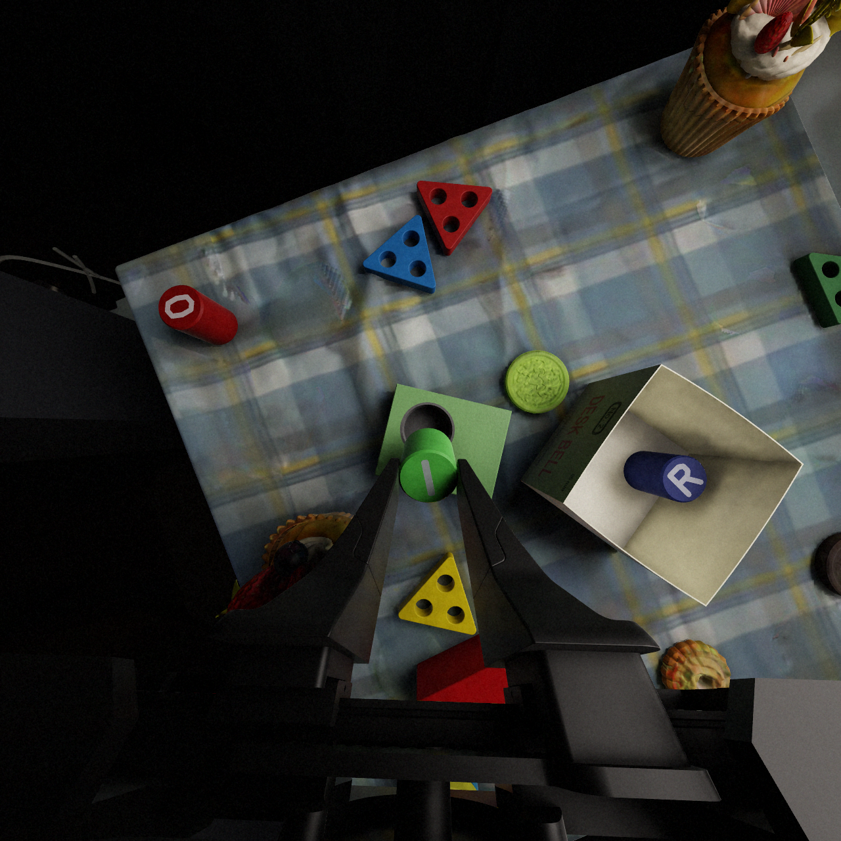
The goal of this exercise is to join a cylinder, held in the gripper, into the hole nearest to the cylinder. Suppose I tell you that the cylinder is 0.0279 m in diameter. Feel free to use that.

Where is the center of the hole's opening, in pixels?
[427, 429]
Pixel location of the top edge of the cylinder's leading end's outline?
[427, 427]
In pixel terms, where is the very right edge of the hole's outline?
[452, 429]
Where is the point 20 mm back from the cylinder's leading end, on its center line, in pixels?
[428, 467]
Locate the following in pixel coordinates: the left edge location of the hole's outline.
[402, 429]
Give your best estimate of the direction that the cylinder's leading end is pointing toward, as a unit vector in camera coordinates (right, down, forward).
[0.02, -0.31, 0.95]
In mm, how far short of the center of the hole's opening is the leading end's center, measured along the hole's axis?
Can't tell exactly when looking along the axis: roughly 7 to 24 mm. A side view would help.
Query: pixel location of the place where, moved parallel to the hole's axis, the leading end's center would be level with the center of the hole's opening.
[427, 448]
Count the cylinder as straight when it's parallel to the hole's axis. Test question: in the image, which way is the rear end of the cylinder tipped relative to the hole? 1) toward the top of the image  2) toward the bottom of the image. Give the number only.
2
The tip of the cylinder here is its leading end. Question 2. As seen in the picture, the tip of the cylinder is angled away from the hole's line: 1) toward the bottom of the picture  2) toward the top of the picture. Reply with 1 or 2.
2
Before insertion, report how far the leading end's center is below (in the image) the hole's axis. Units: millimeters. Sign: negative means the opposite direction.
11.9
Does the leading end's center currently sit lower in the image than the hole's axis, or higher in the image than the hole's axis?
Lower
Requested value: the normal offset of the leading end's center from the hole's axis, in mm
11.9
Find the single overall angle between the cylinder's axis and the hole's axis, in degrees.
20
